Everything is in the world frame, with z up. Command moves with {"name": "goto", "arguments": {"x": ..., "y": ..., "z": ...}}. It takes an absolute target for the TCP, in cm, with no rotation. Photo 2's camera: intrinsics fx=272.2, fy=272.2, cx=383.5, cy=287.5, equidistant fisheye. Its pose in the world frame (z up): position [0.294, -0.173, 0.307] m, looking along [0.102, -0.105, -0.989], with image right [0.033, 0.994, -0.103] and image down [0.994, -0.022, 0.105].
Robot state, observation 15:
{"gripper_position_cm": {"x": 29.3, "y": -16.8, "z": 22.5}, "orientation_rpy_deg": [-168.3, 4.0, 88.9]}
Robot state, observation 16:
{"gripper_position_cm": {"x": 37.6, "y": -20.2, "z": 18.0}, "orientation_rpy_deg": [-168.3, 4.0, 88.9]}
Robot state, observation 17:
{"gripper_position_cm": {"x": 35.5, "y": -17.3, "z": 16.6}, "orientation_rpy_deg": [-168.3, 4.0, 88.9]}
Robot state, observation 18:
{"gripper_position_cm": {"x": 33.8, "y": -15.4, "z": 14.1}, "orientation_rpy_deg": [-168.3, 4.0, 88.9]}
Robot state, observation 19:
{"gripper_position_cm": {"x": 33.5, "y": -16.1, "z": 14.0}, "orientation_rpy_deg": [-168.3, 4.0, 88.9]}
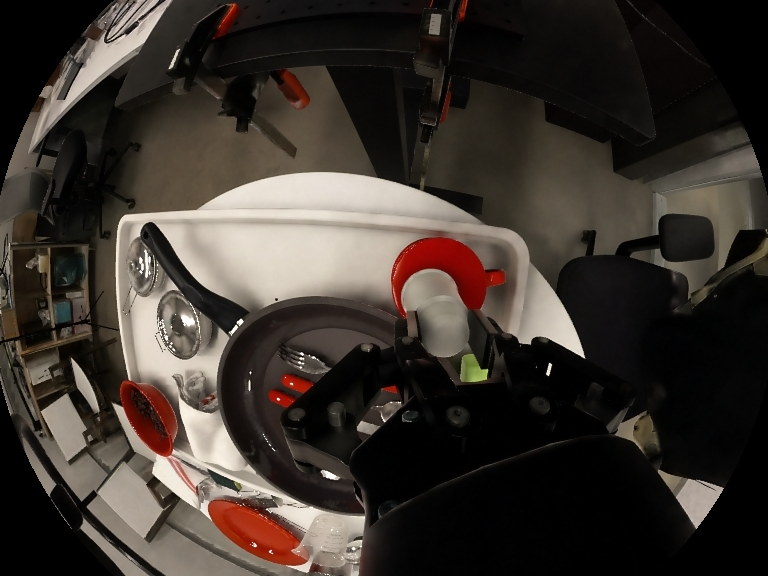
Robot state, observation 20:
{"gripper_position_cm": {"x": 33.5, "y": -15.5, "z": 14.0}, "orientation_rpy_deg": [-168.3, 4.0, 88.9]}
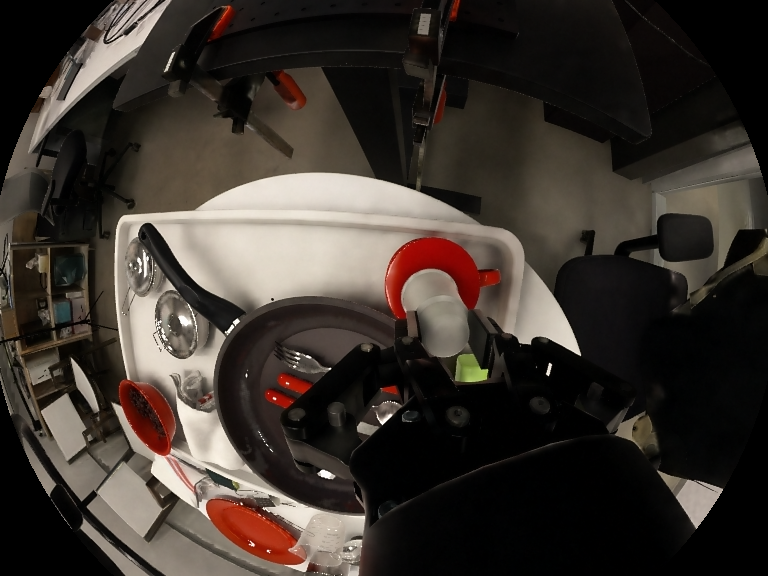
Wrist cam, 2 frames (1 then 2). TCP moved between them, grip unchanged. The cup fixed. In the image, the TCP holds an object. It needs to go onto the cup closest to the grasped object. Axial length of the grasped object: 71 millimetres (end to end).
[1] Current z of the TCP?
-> 14.0
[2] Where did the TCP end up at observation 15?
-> {"x": 29.3, "y": -16.8, "z": 22.5}
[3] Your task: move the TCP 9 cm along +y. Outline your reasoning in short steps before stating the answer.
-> Now at {"x": 33.5, "y": -15.5, "z": 14.0}
Move by {"x": 0.0, "y": 9.0, "z": 0.0}
x: 33.5 + 0.0 = 33.5
y: -15.5 + 9.0 = -6.5
z: 14.0 + 0.0 = 14.0
=> {"name": "goto", "arguments": {"x": 33.5, "y": -6.5, "z": 14.0}}
